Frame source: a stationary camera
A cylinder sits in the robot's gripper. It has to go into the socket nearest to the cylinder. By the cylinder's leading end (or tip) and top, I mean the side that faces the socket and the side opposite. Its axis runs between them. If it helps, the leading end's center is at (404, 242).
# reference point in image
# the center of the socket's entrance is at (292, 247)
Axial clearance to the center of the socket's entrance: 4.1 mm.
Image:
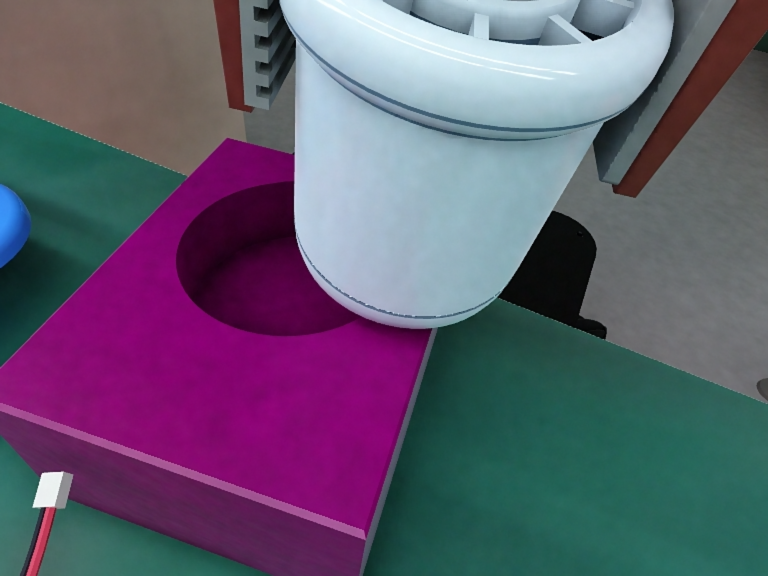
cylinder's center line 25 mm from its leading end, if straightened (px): (418, 149)
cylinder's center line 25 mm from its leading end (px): (426, 161)
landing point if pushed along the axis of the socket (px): (402, 255)
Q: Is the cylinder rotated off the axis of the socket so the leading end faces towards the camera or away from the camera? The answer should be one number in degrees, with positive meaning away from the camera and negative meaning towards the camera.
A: +8
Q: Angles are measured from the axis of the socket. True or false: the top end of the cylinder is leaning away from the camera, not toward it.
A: False
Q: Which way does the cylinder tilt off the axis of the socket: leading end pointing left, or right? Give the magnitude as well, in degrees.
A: 3 degrees left
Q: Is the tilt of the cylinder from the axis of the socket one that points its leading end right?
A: no
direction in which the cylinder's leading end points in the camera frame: [-0.14, 0.56, 0.82]
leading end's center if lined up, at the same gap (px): (292, 234)
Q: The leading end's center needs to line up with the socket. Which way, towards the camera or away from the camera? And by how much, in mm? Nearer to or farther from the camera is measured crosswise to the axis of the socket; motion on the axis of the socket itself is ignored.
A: 0.3 mm away
